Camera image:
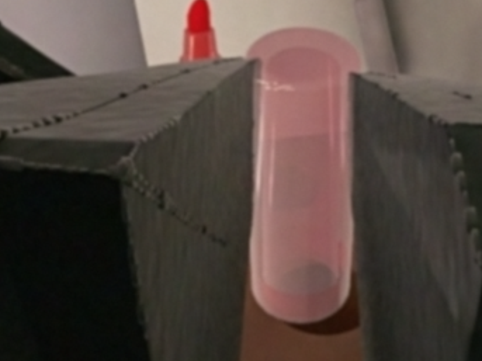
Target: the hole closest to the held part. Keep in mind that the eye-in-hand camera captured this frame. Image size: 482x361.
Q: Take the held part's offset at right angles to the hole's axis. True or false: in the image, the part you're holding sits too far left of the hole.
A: True
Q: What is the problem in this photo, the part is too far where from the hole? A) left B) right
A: A
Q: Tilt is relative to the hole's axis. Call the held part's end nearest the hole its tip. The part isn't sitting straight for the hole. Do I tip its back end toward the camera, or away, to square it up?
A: Away
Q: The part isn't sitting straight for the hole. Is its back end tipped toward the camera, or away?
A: Toward
